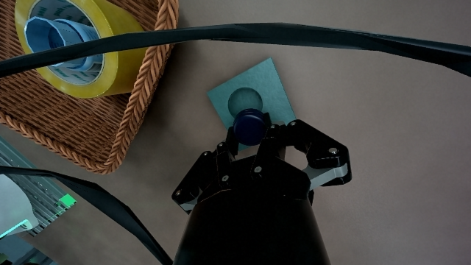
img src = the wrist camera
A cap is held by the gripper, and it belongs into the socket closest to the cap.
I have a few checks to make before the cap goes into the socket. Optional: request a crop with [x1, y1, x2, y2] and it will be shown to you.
[190, 50, 310, 170]
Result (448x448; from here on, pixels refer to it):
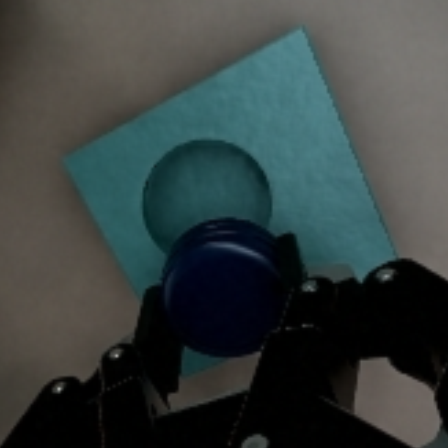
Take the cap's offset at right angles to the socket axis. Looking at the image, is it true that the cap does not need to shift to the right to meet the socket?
Yes
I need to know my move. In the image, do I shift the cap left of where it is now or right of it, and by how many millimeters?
Left of it, 8.2 mm
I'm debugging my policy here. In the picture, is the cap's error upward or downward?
Downward
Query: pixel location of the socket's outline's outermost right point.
(272, 207)
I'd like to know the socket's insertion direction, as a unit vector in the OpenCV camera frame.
[0.10, -0.35, 0.93]
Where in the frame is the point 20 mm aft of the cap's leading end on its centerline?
(226, 306)
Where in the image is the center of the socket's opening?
(206, 206)
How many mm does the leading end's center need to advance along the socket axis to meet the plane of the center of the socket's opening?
Can't tell exactly when looking along the axis: probably 0 to 15 mm. A side view would help.
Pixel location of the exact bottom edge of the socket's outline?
(204, 269)
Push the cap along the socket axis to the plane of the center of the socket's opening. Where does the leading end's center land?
(227, 268)
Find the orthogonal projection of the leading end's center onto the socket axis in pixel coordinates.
(204, 212)
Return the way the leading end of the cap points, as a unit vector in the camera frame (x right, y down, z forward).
[0.08, -0.53, 0.85]
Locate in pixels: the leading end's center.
(226, 276)
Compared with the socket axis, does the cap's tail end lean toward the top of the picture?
no
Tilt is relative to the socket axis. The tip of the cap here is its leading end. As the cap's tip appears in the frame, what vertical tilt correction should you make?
Tip tilted down
